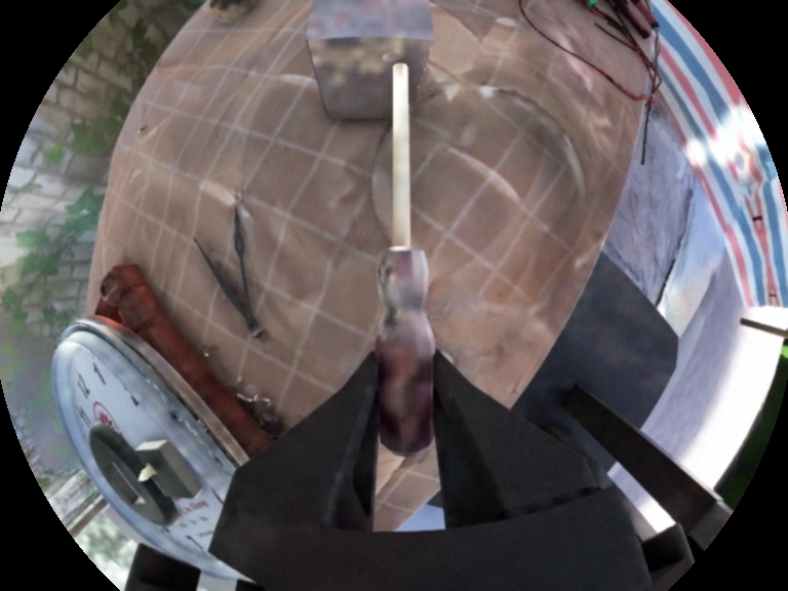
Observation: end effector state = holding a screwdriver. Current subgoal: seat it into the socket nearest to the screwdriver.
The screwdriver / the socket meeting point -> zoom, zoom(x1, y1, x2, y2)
zoom(330, 20, 440, 130)
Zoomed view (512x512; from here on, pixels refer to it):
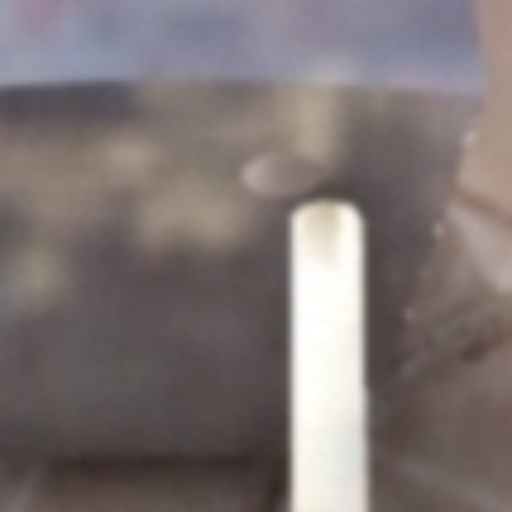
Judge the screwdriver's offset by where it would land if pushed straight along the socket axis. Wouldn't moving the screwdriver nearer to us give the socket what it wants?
Yes
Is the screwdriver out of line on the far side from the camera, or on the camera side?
On the far side from the camera, 3.6 mm.
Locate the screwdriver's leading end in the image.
(325,220)
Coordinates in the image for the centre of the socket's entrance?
(282,174)
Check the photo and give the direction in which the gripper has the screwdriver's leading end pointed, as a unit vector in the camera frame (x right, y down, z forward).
[-0.03, -0.99, -0.11]
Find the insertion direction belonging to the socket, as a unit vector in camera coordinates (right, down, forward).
[-0.02, -0.99, -0.14]
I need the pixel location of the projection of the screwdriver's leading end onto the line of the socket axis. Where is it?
(283,198)
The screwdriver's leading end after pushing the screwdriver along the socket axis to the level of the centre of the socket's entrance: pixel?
(325,196)
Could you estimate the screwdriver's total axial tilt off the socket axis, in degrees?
2.1°
